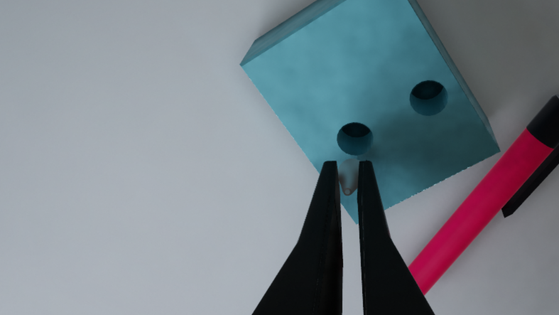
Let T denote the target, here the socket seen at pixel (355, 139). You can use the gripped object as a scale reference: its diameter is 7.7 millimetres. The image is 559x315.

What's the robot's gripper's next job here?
Tilt the gripped object's back end 3° to the right and 15° away from the viewer, pivoting on its leading end. Move the gripped object 8.0 mm toward the viewer. Then guide it straight in.
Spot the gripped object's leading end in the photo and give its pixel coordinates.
[352, 172]
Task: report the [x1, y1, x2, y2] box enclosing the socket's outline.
[336, 122, 373, 155]
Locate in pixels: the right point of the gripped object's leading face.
[366, 173]
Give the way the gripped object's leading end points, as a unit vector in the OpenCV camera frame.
[0.12, -0.16, 0.98]
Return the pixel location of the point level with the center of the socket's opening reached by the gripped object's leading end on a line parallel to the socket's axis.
[352, 165]
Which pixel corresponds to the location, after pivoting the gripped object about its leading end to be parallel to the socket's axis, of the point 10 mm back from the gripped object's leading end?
[350, 191]
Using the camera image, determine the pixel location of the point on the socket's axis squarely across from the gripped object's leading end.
[354, 145]
